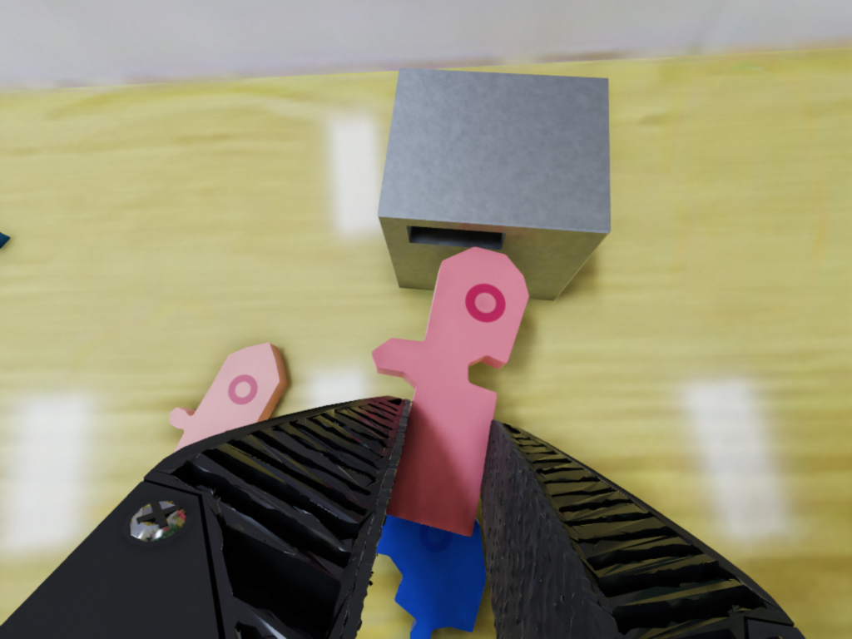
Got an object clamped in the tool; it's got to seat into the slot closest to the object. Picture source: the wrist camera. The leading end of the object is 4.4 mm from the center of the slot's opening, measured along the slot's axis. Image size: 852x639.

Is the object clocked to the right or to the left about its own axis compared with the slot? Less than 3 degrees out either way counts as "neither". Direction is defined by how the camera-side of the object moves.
right

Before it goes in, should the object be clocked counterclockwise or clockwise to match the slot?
counterclockwise

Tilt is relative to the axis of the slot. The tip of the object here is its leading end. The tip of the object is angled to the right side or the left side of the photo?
It is angled to the right side.

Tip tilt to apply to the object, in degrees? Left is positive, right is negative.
+9°

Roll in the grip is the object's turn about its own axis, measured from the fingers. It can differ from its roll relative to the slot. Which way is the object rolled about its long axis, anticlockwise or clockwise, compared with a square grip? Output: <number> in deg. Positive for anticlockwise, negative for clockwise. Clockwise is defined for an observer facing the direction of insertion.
0

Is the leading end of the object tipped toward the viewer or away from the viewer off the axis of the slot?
away

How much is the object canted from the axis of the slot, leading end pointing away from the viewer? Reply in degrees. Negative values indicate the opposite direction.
+4

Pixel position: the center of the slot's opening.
x=455, y=238

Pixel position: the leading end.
x=488, y=256

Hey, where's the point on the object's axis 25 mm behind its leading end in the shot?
x=466, y=345

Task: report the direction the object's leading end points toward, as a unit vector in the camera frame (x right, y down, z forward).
[0.26, -0.91, 0.31]

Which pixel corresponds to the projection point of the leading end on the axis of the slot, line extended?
x=454, y=253

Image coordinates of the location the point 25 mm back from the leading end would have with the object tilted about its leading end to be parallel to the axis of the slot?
x=481, y=349

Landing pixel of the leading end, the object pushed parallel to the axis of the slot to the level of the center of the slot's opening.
x=489, y=241
